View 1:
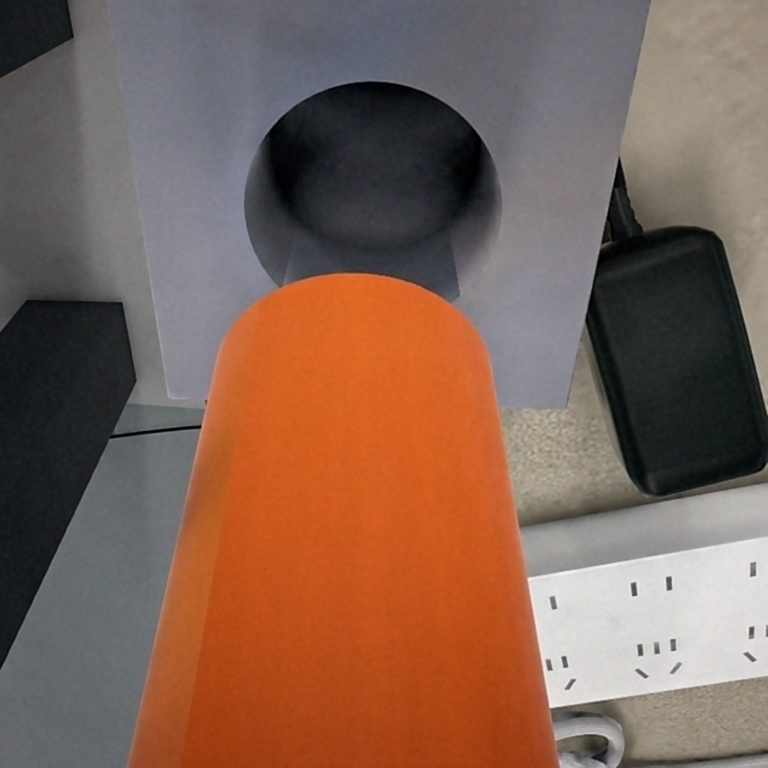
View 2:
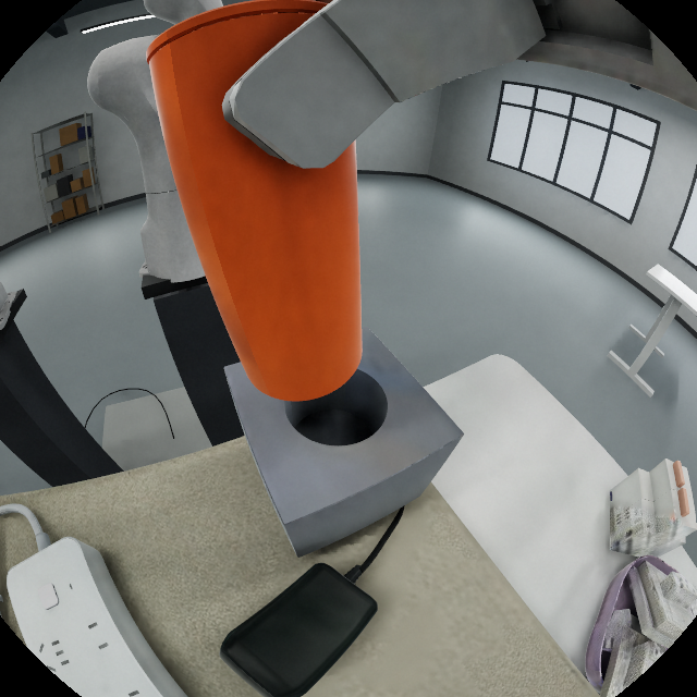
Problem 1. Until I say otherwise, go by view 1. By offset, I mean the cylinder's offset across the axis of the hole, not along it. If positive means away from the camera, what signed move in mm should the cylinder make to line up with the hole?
-16 mm
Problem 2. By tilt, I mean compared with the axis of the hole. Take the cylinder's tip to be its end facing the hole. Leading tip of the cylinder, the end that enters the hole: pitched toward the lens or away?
Toward the lens
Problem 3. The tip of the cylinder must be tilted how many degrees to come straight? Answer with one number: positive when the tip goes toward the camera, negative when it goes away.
-9°
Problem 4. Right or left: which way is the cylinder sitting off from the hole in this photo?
left
